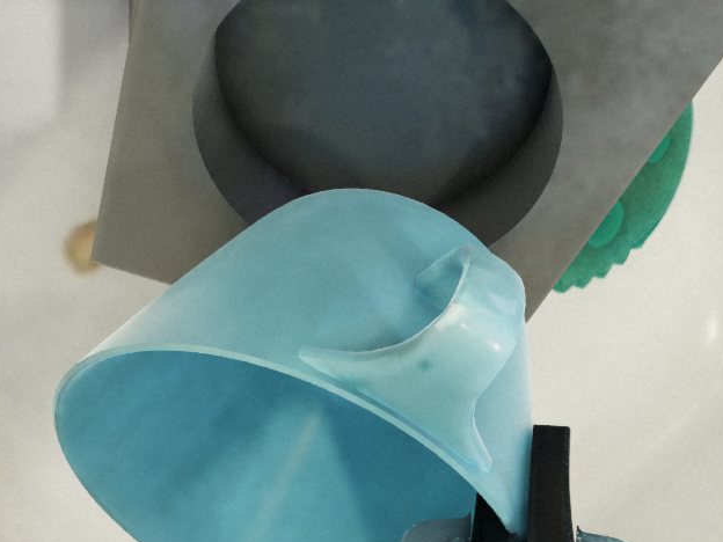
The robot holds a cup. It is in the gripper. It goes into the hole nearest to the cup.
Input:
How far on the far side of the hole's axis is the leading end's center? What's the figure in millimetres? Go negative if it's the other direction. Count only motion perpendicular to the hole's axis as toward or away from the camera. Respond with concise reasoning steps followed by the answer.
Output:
Leading end at (390, 296), hole at (377, 138)
Gap along the axis ≈ 14.1 mm
Pushed straight in, it lands at (392, 257)
Its miss has a component of 117.3 px further from the camera
Scale that way ≈ 3.37 px/mm
Offset = 117.3 / 3.37 = 34.8 mm
Answer: 34.8
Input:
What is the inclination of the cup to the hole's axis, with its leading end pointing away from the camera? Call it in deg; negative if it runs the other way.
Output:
-2
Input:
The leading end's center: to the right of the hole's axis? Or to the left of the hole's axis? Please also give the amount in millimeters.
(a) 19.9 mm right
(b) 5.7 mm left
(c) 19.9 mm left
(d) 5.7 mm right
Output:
d
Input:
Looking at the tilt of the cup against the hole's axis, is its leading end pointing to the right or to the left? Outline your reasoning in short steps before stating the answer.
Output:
Leading end at (390, 296)
50 mm back along its center line: (309, 461)
If it were straight, that would be at (379, 470)
The difference has a component of 70.3 px to the left
At about 4.96 px/mm, that's 70.3 / 4.96 = 14.2 mm
Its back end leans asin(14.2 / 50) = 16° that way, so its leading end points to the right
Answer: Right
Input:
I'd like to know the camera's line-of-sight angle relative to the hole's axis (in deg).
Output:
34
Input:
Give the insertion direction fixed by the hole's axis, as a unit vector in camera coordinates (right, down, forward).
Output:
[0.05, -0.72, 0.69]
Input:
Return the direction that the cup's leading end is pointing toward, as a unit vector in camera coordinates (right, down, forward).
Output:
[0.33, -0.70, 0.64]
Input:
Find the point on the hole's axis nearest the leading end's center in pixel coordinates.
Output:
(373, 176)
